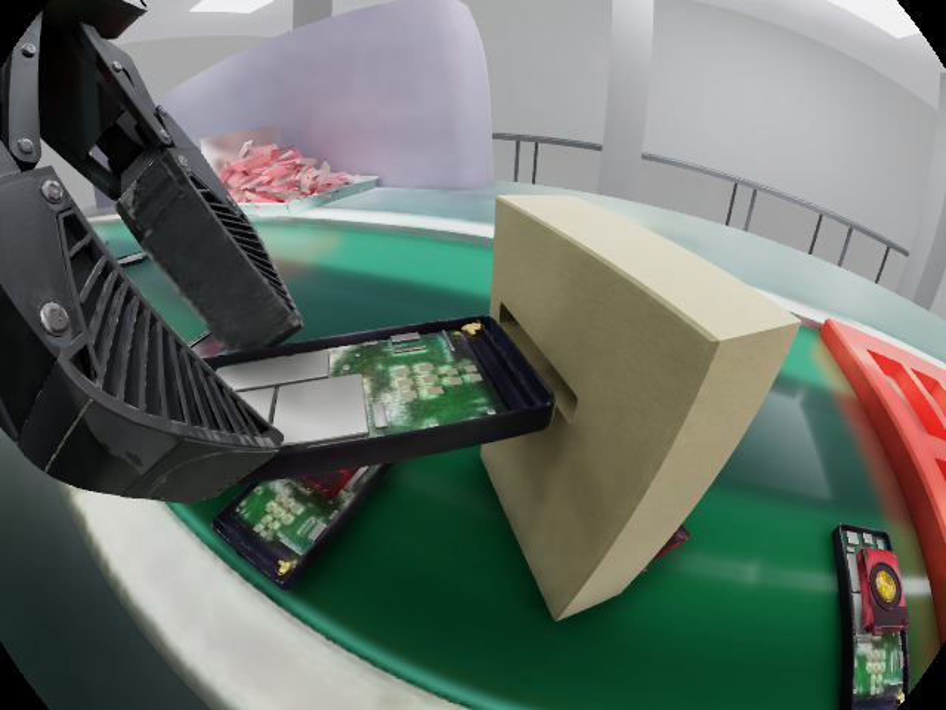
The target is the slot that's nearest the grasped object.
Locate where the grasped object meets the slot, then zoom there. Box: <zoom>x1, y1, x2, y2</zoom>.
<zoom>100, 110, 590, 600</zoom>
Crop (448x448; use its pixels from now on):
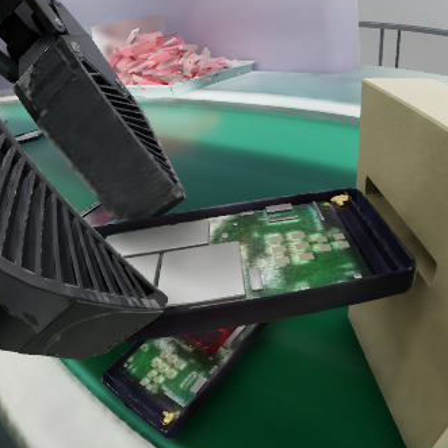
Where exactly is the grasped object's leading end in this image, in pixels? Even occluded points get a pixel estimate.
(383, 230)
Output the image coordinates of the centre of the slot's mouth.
(394, 223)
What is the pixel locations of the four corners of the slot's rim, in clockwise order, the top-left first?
(366, 174), (437, 263), (430, 289), (364, 196)
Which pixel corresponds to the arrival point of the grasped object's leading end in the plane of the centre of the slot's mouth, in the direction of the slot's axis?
(393, 229)
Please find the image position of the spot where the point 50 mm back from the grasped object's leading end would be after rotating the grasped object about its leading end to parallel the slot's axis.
(221, 257)
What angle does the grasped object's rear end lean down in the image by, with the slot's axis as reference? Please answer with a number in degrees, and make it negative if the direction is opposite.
0
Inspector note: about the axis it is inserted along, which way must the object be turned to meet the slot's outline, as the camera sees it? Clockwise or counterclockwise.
clockwise
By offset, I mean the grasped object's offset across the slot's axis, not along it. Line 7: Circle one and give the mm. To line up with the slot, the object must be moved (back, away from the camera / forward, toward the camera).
Forward, toward the camera, 1.6 mm
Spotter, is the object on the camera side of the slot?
No
